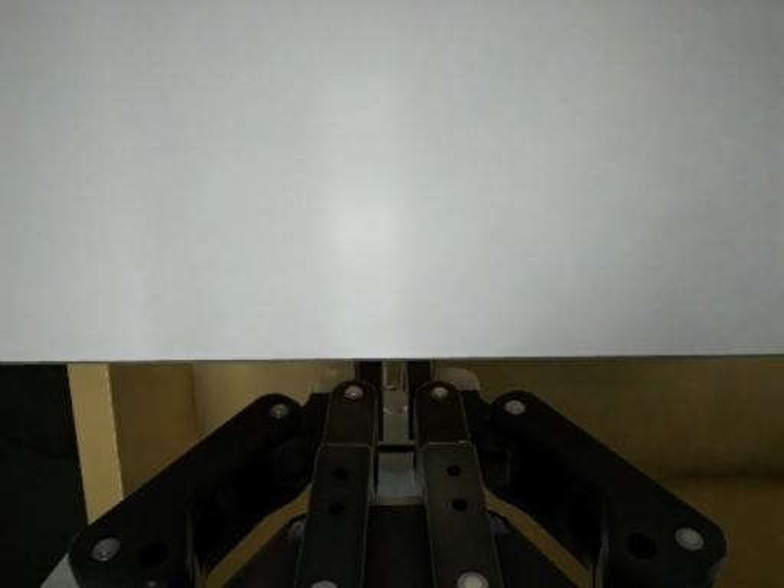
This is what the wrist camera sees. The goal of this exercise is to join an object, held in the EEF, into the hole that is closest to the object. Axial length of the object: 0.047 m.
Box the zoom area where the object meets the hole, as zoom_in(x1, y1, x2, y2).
zoom_in(320, 320, 490, 490)
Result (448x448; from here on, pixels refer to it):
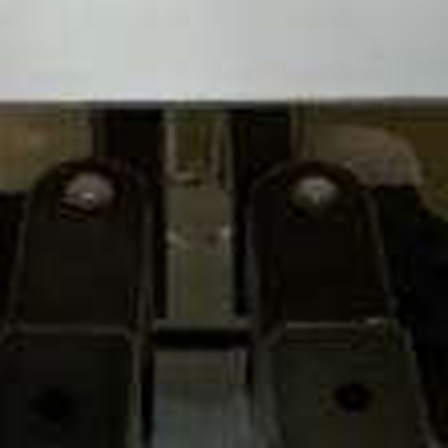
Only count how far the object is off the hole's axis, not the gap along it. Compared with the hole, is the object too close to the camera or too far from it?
Too far
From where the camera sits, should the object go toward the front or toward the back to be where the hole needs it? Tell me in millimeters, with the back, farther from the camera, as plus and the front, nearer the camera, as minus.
-2.7 mm
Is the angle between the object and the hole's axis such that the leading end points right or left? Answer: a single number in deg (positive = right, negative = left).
-0.1
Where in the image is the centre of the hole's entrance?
(199, 339)
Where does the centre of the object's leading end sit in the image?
(197, 250)
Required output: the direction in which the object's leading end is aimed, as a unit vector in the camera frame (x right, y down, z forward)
[0.00, 0.93, 0.38]
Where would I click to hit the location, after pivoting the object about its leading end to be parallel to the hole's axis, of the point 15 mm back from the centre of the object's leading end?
(197, 139)
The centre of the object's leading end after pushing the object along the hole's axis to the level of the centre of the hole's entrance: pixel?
(196, 329)
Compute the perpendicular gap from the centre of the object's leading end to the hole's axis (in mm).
2.7 mm
